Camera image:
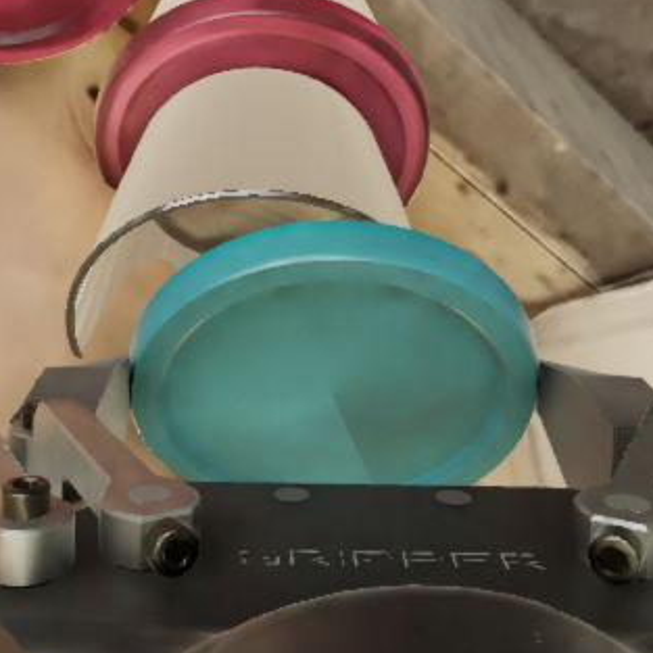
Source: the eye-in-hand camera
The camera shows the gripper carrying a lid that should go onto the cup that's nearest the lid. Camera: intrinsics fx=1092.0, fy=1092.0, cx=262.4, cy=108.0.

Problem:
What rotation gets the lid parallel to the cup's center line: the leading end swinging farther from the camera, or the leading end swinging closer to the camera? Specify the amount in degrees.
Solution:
closer, 0.6°
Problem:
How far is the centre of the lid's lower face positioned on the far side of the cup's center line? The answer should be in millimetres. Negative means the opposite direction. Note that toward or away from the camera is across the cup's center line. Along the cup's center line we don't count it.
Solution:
+6.5
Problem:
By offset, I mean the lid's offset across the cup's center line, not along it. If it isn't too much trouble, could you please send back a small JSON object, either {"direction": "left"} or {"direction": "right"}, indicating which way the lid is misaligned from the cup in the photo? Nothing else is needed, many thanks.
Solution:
{"direction": "right"}
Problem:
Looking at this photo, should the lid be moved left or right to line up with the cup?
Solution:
It should be moved left.
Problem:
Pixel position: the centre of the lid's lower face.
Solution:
[331, 369]
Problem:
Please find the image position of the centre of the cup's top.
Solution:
[255, 336]
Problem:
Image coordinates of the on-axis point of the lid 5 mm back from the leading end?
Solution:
[332, 389]
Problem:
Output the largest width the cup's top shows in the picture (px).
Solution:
383 px
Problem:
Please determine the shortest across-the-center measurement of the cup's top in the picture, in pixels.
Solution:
259 px
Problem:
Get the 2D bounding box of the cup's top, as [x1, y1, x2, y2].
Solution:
[65, 192, 447, 453]
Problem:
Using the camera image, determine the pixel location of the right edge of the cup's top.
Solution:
[447, 333]
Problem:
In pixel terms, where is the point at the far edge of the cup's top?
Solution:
[261, 453]
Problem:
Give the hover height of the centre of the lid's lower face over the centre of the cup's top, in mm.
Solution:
3.4 mm
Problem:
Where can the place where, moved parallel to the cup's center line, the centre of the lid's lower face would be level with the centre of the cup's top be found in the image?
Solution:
[330, 356]
